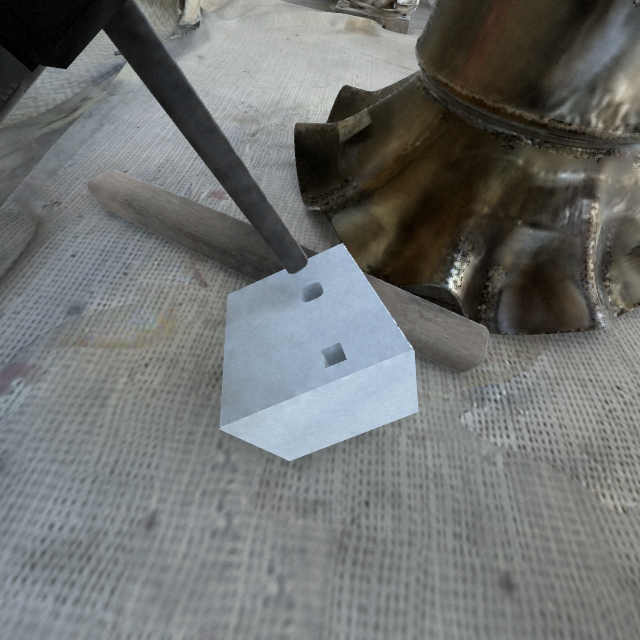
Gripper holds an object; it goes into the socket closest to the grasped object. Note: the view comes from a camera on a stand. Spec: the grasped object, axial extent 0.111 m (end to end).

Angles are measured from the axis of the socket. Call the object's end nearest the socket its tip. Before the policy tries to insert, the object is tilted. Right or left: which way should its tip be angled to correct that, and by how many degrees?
Left, 9.0 degrees
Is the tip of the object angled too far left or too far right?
Too far right
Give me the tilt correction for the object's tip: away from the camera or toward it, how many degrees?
Away from the camera, 11.8°
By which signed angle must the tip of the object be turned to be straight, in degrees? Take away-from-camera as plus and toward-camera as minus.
+11.8°
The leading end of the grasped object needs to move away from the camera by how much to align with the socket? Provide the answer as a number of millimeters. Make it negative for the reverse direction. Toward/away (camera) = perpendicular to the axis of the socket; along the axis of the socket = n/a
2.0
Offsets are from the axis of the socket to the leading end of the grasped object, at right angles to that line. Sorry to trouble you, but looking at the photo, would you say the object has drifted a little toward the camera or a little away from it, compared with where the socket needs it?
toward
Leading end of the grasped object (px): [299, 266]
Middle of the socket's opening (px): [311, 292]
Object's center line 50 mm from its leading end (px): [150, 60]
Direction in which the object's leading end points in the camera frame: [0.51, 0.66, 0.55]
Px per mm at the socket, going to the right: 2.9
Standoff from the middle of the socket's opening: 12.5 mm
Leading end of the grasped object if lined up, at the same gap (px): [297, 264]
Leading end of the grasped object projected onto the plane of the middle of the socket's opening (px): [313, 295]
